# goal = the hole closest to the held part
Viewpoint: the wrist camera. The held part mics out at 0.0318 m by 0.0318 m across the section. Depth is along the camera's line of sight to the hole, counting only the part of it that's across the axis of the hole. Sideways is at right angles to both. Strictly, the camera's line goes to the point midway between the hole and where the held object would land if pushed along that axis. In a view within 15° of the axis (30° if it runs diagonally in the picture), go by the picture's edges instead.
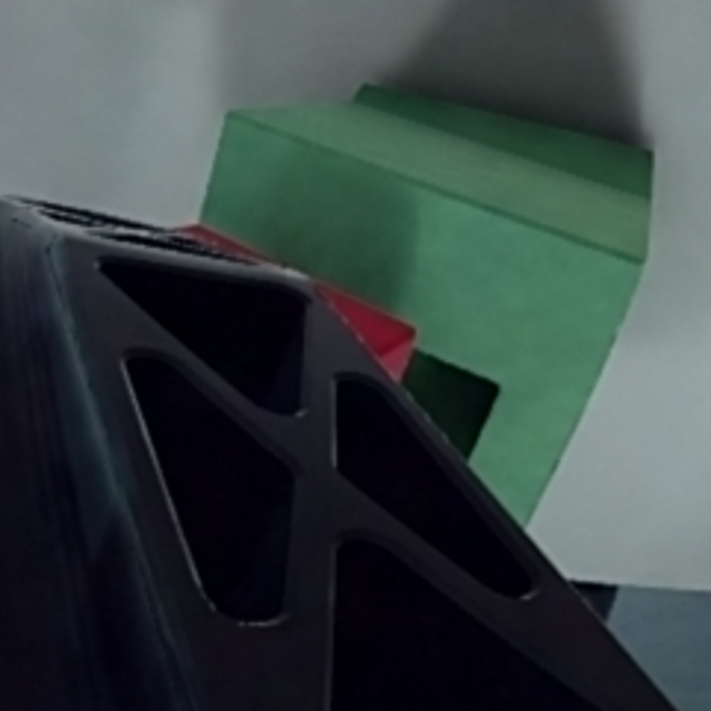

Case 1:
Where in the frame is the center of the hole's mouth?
[327, 445]
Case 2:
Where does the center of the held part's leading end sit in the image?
[260, 388]
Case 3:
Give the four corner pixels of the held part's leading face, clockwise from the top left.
[194, 221], [419, 328], [324, 552], [133, 429]
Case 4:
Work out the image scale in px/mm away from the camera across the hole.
6.6
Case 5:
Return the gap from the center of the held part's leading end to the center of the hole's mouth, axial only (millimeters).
7 mm
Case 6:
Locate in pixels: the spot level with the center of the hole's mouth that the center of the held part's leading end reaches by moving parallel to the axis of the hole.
[284, 372]
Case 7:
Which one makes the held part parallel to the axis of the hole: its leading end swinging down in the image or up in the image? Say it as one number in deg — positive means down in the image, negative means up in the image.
-5
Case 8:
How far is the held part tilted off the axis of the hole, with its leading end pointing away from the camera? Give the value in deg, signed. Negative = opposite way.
-1
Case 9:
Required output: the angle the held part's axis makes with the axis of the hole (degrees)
5 degrees
